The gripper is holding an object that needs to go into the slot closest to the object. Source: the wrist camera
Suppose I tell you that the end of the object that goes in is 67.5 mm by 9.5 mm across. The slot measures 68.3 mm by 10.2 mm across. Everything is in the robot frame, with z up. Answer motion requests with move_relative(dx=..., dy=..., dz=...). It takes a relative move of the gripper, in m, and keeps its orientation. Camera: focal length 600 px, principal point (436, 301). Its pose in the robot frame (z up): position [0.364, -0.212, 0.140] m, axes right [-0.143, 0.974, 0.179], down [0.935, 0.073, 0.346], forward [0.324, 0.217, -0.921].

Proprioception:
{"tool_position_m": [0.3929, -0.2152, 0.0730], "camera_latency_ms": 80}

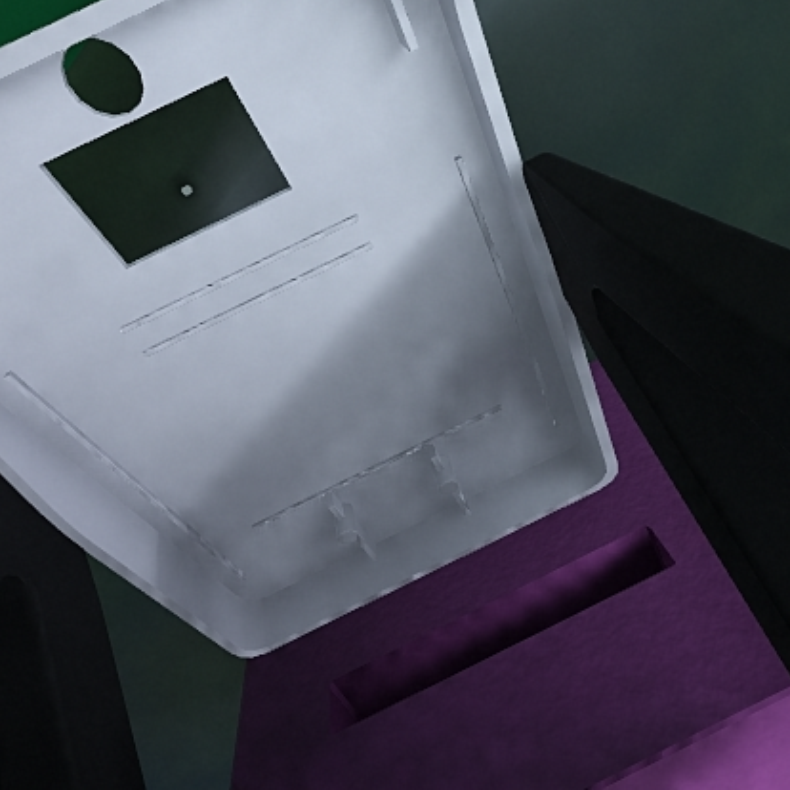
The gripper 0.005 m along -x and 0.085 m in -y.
move_relative(dx=-0.0050, dy=-0.0850, dz=0.0000)

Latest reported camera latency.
80 ms

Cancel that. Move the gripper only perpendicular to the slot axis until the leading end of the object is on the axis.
move_relative(dx=-0.0016, dy=0.0026, dz=-0.0009)
